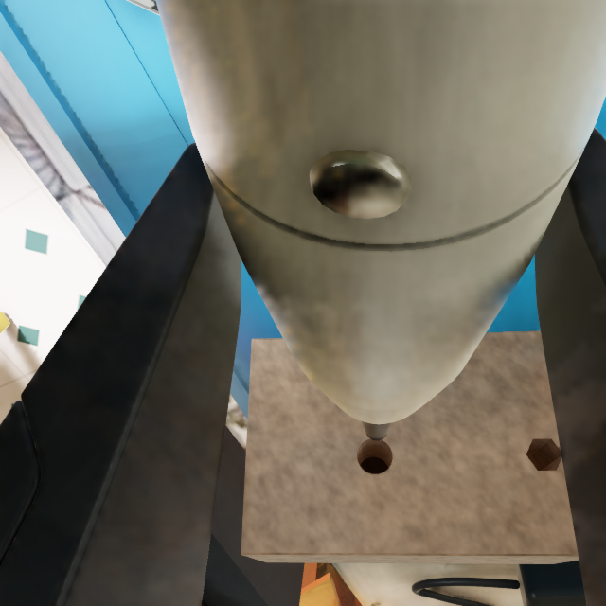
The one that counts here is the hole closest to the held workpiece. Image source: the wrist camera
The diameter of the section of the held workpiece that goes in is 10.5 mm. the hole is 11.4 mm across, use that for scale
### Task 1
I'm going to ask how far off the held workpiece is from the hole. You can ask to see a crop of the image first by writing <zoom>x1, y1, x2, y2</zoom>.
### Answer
<zoom>320, 380, 430, 490</zoom>
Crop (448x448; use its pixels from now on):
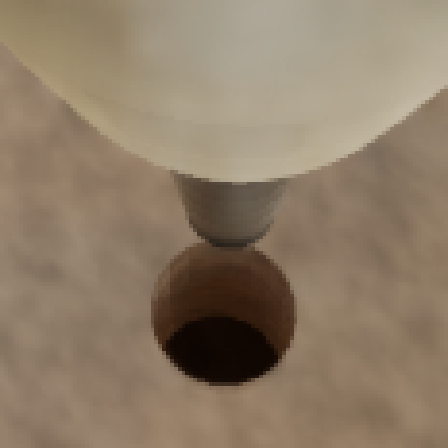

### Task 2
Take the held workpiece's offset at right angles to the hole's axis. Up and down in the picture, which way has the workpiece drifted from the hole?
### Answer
Up
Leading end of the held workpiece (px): (230, 203)
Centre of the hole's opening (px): (223, 312)
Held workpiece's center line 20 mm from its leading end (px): (232, 128)
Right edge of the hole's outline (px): (296, 310)
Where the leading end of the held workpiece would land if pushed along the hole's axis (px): (225, 284)
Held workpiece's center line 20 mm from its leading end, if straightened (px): (234, 126)
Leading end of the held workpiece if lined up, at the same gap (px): (227, 234)
